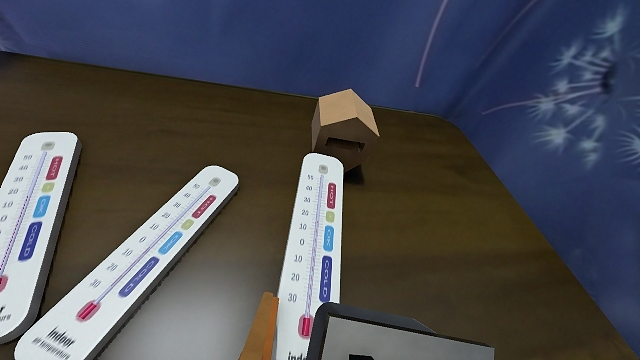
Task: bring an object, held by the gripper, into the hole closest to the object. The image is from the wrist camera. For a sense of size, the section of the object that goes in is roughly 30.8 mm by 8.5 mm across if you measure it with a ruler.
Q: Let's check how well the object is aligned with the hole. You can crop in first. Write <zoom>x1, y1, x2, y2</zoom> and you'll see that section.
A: <zoom>220, 80, 460, 320</zoom>
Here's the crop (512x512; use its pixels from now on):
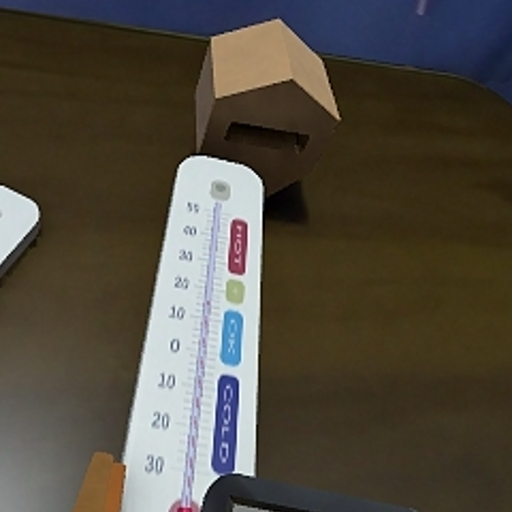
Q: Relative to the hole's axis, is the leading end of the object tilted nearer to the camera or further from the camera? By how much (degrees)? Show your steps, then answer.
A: If it were straight, the object would be seen about 44° from end-on
It's seen about 42° from end-on
Its rear end leans 44 - 42 = 2° nearer to the camera, so its leading end points further from the camera
So: 2° further
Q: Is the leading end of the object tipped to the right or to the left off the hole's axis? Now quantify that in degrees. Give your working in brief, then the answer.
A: Leading end at (220, 167)
50 mm back along its center line: (208, 279)
If it were straight, that would be at (229, 282)
The difference has a component of 19.6 px to the left
At about 3.29 px/mm, that's 19.6 / 3.29 = 6.0 mm
Its rear end leans asin(6.0 / 50) = 7° that way, so its leading end points to the right
So: 7° right
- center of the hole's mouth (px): (267, 138)
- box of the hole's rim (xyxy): [223, 121, 310, 153]
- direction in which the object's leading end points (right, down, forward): [0.08, -0.73, 0.68]
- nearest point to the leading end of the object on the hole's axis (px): (271, 165)
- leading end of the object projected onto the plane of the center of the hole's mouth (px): (218, 140)
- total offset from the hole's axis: 18.6 mm
